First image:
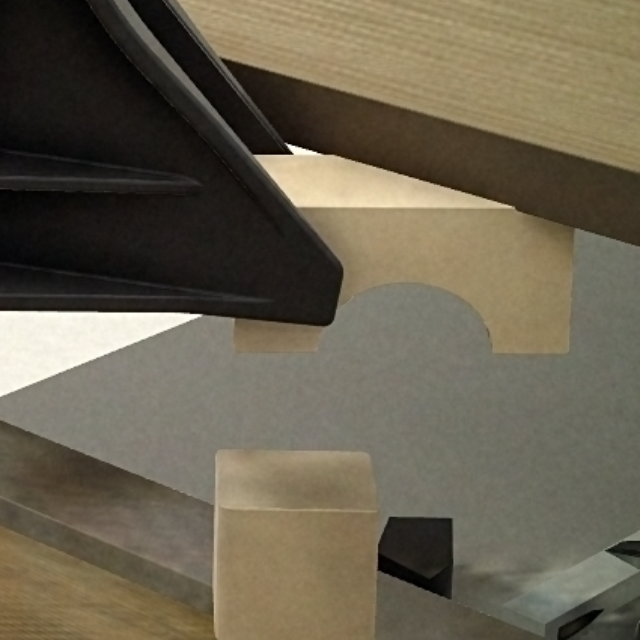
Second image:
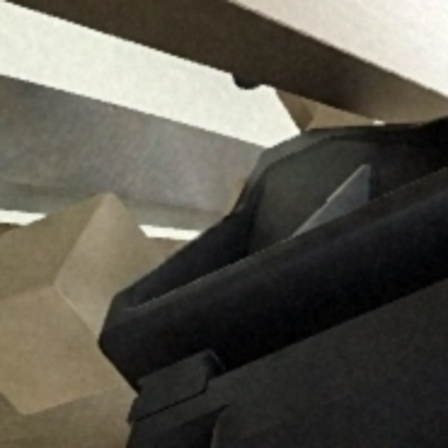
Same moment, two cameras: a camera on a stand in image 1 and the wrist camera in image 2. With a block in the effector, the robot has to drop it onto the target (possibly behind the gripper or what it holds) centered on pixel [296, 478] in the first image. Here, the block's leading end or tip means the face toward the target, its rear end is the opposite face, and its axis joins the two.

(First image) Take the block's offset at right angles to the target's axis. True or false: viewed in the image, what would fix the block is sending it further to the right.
False

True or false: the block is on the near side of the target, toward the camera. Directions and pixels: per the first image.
True

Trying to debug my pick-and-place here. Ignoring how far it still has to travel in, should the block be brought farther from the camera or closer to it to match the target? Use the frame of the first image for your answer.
Farther

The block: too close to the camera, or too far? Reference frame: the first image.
Too close
